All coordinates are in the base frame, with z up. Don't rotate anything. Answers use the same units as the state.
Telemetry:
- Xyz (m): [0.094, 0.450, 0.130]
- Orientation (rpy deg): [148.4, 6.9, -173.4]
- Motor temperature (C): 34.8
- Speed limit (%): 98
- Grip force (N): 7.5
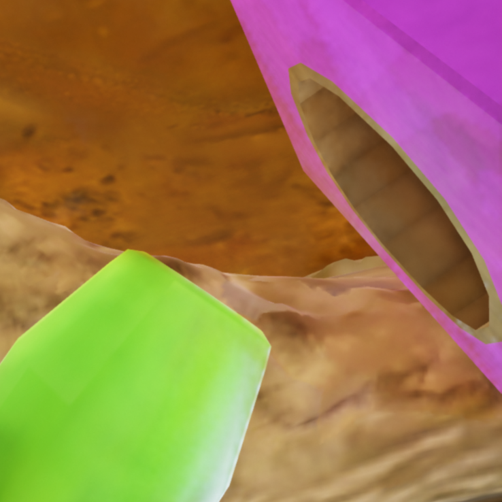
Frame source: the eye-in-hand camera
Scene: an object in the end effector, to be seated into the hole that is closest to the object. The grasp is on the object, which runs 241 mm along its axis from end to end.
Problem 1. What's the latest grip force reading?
7.5 N

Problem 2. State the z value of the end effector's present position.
0.130

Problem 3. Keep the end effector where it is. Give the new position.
[0.094, 0.450, 0.130]
